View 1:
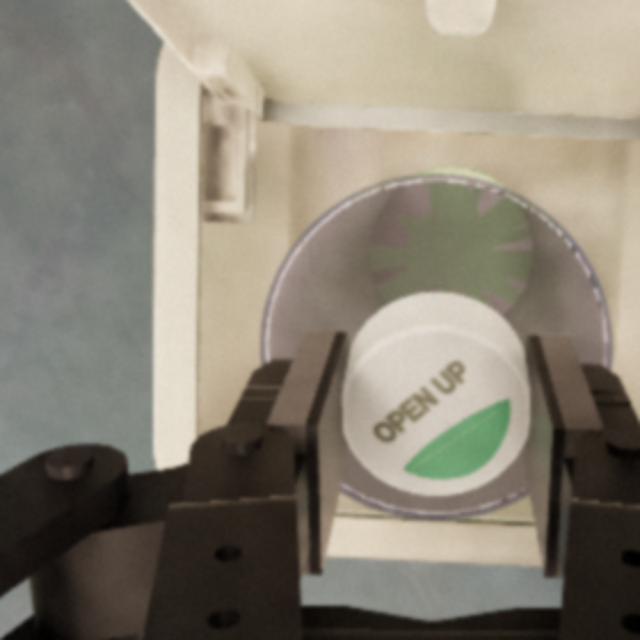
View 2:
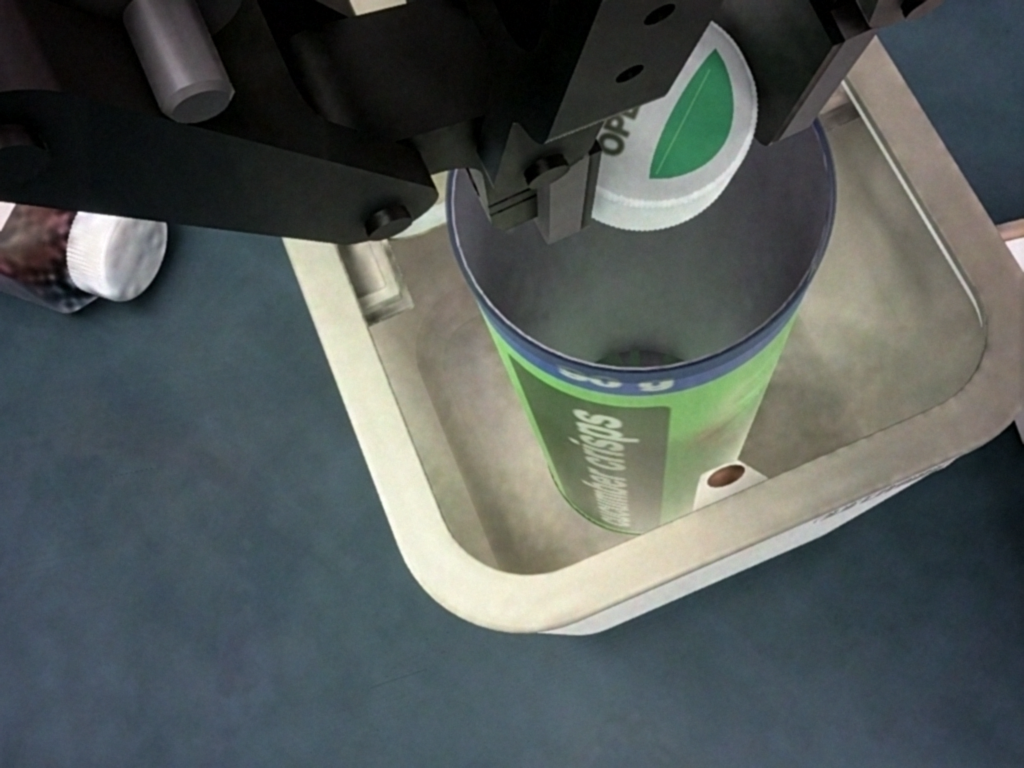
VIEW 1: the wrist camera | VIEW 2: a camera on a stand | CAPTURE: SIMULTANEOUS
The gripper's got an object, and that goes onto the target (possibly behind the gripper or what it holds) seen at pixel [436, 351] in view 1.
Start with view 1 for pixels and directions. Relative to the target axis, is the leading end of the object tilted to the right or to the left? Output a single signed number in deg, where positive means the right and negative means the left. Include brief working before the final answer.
Leading end at (437, 376)
10 mm back along its center line: (436, 403)
If it were straight, that would be at (435, 390)
The difference has a component of 0.9 px to the right
At about 6.24 px/mm, that's 0.9 / 6.24 = 0.1 mm
Its back end leans asin(0.1 / 10) = 1° that way, so its leading end points to the left
=> -1

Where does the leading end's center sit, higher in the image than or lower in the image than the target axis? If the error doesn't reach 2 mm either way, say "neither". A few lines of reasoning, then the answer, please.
Leading end at (437, 376), target at (436, 351)
Gap along the axis ≈ 18.3 mm
Pushed straight on, it lands at (439, 354)
Its miss has a component of 2.5 px toward the bottom of the picture
Scale that way ≈ 5.19 px/mm
Offset = 2.5 / 5.19 = 0.5 mm
=> neither

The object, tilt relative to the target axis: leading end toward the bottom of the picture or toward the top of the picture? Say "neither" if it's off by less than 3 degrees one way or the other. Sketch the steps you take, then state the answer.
Leading end at (437, 376)
10 mm back along its center line: (436, 403)
If it were straight, that would be at (435, 390)
The difference has a component of 14.0 px toward the bottom of the picture
At about 6.11 px/mm, that's 14.0 / 6.11 = 2.3 mm
Its back end leans asin(2.3 / 10) = 13° that way, so its leading end points toward the top of the picture
=> Up
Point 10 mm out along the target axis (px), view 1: (434, 363)
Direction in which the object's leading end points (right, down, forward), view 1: [-0.01, -0.34, 0.94]
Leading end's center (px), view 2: (641, 133)
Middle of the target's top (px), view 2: (636, 185)
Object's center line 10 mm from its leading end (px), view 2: (649, 111)
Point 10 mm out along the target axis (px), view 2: (636, 158)
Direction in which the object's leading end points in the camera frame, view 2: [0.01, 0.08, 1.00]
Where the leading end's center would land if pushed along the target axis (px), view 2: (641, 186)

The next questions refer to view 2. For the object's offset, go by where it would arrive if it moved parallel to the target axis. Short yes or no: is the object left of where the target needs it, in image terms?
No

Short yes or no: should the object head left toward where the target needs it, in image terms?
Yes
